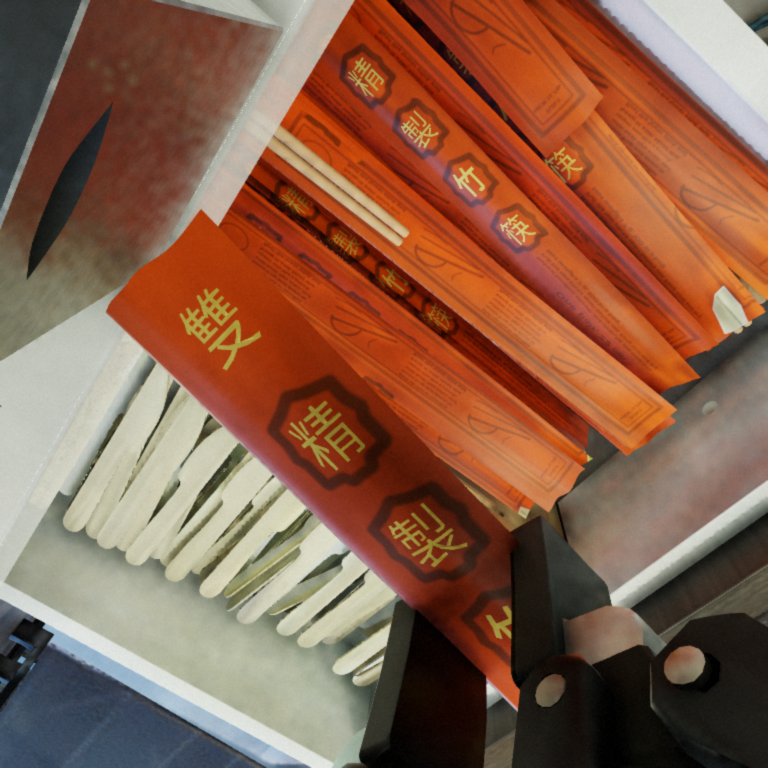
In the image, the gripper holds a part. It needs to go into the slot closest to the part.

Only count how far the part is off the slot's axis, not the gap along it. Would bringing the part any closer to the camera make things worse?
No

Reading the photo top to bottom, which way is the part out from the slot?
Toward the bottom

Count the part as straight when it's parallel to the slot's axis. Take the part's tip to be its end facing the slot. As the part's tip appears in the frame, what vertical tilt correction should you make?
Tip tilted down

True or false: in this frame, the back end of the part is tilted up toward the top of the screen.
False
